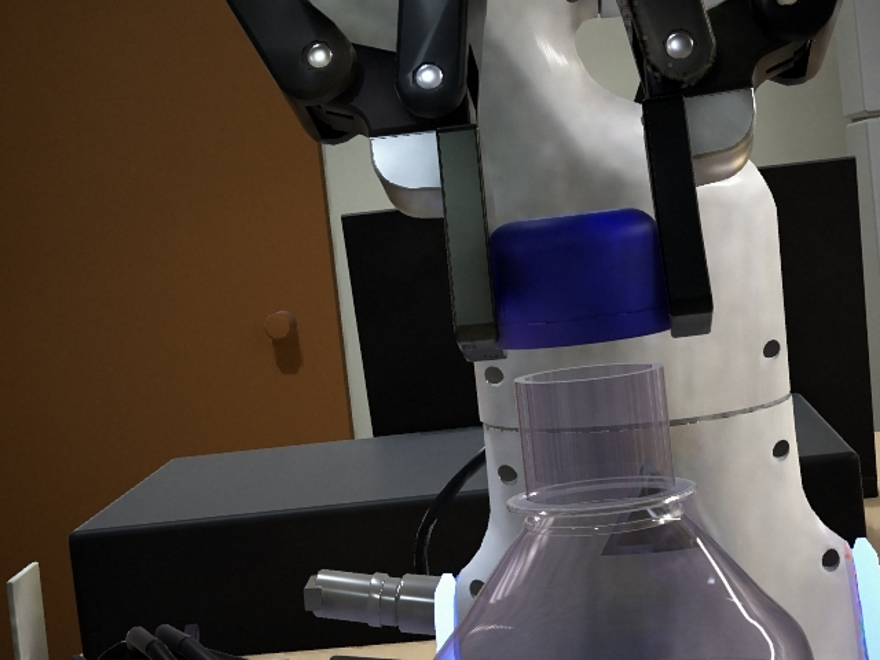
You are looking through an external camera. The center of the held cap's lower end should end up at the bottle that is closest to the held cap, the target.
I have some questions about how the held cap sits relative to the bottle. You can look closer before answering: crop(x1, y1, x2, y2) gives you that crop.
crop(410, 160, 720, 470)
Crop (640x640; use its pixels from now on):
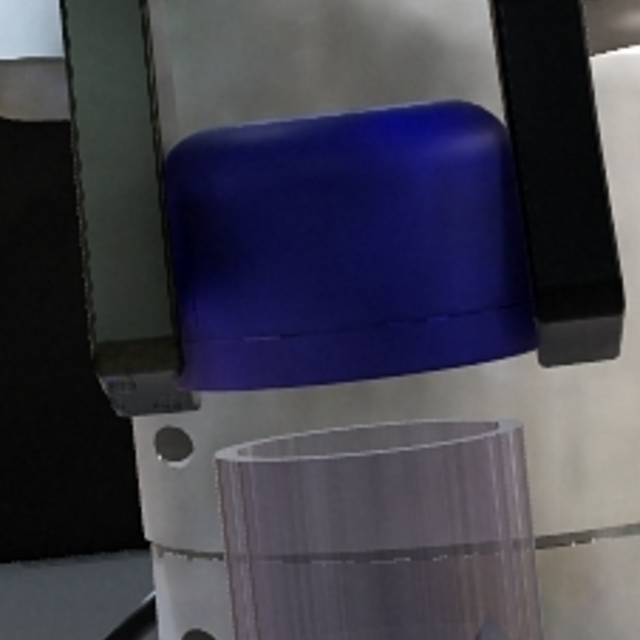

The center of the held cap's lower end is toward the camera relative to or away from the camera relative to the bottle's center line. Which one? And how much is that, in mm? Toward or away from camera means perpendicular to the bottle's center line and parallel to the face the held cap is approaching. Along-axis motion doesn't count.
Hard to tell from this view: somewhere between 6 mm toward and 5 mm away. A closer look or another angle would help.

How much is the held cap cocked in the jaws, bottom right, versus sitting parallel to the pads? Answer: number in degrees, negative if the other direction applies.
0

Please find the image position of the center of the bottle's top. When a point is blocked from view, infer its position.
(367, 438)

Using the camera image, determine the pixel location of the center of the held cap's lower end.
(357, 366)

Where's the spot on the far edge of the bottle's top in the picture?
(366, 424)

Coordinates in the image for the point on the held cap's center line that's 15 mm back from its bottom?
(336, 184)

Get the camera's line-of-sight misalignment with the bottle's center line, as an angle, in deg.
85 deg

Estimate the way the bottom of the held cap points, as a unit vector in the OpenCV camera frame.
[0.12, 0.99, 0.07]

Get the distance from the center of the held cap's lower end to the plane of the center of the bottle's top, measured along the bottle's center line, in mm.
6 mm

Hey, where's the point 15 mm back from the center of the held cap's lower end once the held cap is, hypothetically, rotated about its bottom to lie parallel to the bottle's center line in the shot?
(338, 184)

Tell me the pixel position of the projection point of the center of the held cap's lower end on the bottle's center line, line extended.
(360, 368)

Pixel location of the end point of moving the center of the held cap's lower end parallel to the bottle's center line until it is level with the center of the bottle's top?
(364, 437)
